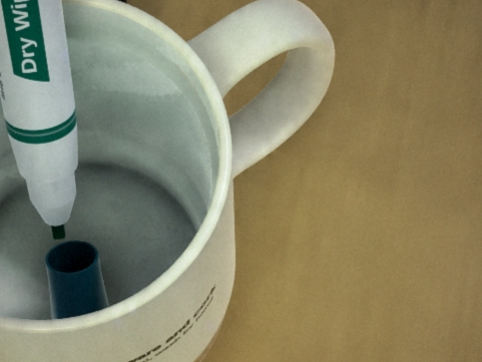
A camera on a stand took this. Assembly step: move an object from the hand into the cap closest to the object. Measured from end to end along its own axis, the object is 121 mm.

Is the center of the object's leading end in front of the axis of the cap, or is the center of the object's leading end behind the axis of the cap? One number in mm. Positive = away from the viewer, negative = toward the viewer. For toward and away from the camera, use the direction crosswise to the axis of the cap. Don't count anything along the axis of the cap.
-7

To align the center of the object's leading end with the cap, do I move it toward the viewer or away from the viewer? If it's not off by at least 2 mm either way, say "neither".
away

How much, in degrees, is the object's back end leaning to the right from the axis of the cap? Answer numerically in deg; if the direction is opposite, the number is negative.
0

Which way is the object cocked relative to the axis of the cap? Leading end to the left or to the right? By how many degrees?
0°

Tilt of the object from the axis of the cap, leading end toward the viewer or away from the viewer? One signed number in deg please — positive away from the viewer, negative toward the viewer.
0

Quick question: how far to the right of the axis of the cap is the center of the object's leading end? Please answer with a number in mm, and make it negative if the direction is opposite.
-2

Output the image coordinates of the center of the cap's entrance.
(71, 257)

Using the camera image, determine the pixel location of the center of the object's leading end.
(60, 238)

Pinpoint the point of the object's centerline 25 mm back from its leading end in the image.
(48, 162)

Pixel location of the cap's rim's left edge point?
(47, 261)

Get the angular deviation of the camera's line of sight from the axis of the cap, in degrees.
51°

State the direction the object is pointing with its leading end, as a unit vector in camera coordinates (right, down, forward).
[0.07, 0.78, 0.62]

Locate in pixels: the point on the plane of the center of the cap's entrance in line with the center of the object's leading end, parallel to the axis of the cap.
(65, 274)

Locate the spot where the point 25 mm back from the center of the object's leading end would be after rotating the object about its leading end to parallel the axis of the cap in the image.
(48, 162)
